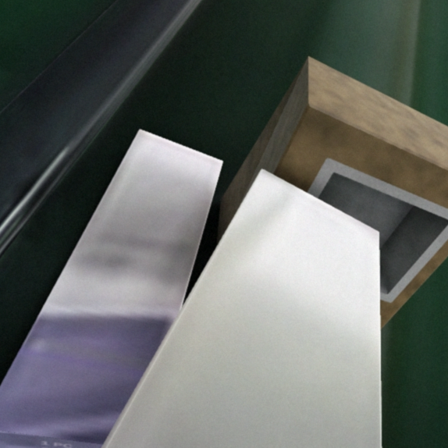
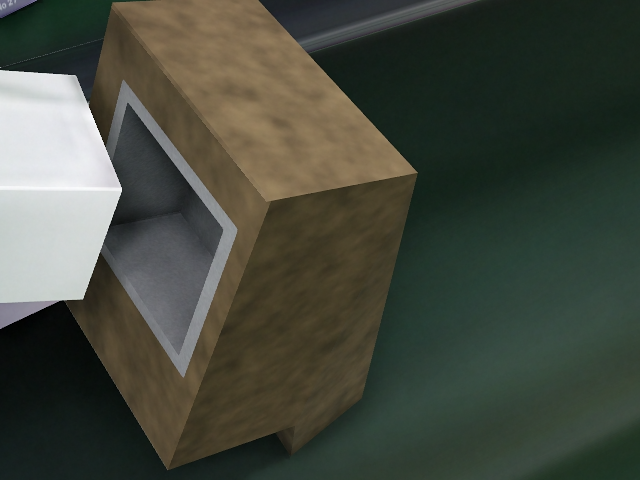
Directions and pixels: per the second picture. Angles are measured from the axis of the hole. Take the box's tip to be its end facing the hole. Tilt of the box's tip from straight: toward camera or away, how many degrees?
Toward, 5°
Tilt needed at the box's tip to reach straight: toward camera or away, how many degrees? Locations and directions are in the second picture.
Away, 5°
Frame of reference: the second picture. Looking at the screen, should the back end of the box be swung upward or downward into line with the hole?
downward
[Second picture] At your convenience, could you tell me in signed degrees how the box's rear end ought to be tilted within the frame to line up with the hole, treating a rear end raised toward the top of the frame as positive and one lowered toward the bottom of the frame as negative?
-9°
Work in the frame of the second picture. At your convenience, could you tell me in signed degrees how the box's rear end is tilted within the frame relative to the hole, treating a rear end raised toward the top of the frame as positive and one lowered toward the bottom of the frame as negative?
+9°
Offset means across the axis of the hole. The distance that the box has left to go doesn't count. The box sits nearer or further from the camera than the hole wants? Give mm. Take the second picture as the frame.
Further, 24.3 mm.
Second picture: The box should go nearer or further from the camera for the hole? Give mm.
Nearer, 24.3 mm.
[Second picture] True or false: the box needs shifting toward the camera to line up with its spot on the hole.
True
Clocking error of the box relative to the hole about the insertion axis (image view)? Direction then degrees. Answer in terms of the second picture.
CW 2 deg
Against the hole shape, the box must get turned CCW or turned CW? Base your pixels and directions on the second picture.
CCW
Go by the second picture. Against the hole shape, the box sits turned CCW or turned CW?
CW
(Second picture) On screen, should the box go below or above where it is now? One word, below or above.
below
